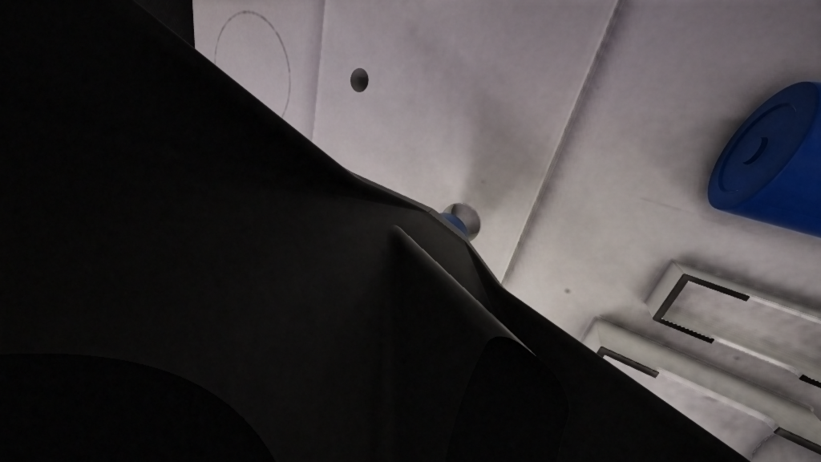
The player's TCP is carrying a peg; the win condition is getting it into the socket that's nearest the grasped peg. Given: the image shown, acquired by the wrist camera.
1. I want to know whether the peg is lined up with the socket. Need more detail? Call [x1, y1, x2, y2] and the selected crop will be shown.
[410, 170, 520, 280]
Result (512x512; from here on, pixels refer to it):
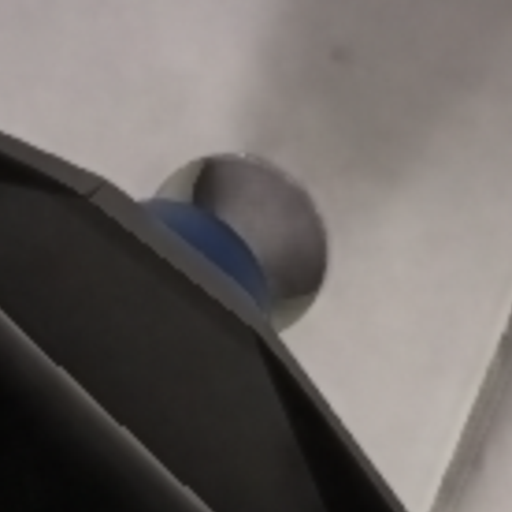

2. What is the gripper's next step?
Swing the peg's tail end 6° left and 5° down in the image, pivoting on its leading end. Shift the peg 2.5 mm left and 2.1 mm down in the image. Then slide it straight in.

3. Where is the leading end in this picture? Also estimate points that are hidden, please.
(160, 310)

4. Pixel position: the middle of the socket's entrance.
(230, 249)

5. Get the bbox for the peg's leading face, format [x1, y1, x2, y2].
[54, 198, 272, 418]

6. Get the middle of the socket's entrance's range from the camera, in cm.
12.3 cm

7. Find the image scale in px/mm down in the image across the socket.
11.0

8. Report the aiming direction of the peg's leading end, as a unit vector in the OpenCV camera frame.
[0.35, -0.19, 0.92]

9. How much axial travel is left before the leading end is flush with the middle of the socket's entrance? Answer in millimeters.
24.9 mm

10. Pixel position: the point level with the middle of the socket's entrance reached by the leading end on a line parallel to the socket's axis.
(259, 229)

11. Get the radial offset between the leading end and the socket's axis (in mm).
3.2 mm
